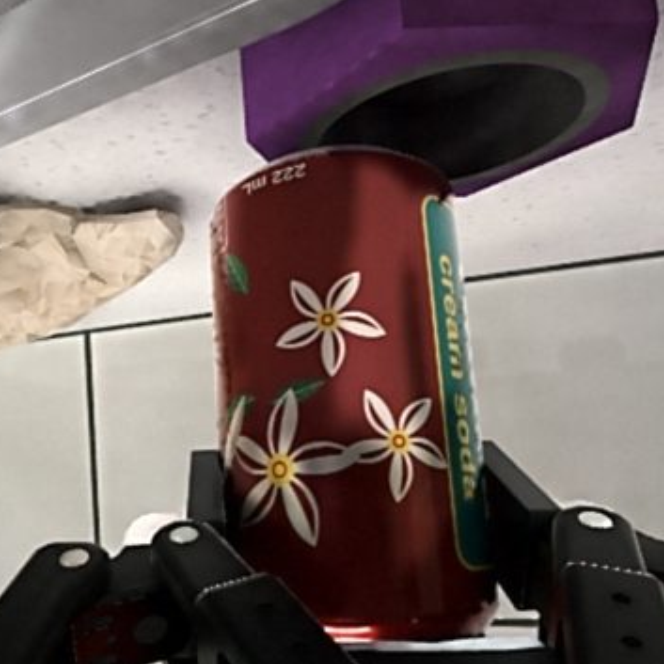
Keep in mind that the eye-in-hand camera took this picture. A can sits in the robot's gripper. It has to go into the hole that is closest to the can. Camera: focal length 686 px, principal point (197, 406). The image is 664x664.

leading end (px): (326, 197)
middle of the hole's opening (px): (442, 136)
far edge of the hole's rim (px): (437, 183)
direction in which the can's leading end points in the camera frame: [-0.03, -0.98, 0.20]
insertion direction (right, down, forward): [-0.06, -0.99, 0.08]
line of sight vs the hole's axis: 66 degrees
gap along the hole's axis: 11 mm
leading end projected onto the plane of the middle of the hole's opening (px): (323, 154)
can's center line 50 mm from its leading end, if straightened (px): (342, 402)

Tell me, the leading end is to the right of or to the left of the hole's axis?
left

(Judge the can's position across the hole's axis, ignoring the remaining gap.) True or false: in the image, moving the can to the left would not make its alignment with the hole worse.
False

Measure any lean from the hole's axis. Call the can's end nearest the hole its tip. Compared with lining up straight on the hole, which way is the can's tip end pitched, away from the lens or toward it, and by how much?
Away from the lens, 7°

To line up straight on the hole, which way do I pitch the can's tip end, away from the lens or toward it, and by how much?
Toward the lens, 7°

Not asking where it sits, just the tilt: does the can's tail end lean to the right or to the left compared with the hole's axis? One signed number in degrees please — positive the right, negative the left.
0
